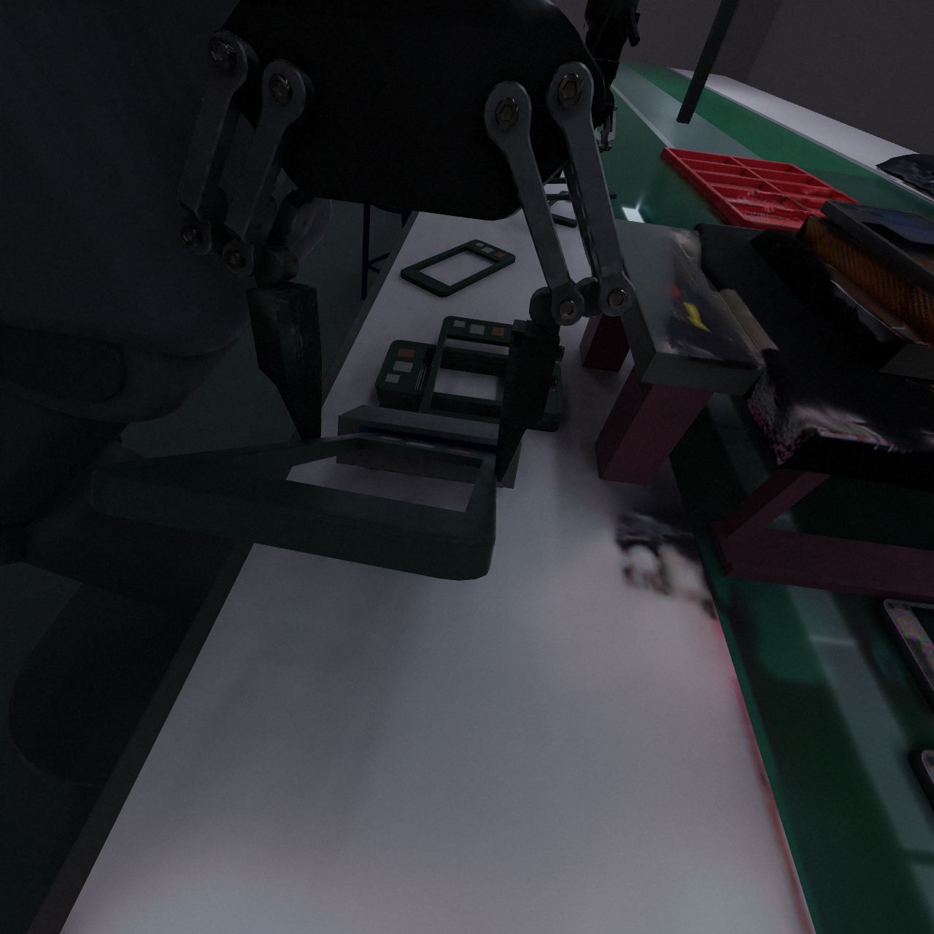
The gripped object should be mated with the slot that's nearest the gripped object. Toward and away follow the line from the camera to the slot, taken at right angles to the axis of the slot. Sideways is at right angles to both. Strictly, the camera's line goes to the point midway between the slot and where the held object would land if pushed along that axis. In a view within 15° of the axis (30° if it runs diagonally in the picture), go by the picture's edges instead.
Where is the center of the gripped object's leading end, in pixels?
(431, 448)

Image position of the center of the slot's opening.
(432, 443)

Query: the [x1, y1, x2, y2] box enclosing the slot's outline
[366, 427, 498, 459]

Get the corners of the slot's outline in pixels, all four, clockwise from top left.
(367, 427), (498, 446), (495, 459), (366, 440)

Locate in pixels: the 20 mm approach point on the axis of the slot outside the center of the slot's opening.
(427, 451)

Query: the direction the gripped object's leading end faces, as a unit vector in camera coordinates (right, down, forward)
[0.08, -0.13, 0.99]

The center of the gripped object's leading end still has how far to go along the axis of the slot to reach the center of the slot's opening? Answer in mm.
5.5 mm

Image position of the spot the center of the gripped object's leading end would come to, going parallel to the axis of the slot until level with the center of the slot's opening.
(432, 446)

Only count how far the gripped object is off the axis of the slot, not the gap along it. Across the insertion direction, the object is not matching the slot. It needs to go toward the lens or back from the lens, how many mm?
Toward the lens, 1.8 mm.

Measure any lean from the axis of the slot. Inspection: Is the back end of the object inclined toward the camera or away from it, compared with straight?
The back end is inclined 7° toward the camera.

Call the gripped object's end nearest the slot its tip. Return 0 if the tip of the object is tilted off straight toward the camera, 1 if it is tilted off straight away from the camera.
1

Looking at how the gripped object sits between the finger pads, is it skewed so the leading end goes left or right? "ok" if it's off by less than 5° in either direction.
ok

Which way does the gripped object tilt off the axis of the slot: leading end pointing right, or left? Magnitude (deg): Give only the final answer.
Right, 6°

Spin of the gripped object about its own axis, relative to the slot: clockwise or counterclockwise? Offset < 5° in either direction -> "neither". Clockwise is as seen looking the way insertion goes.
neither
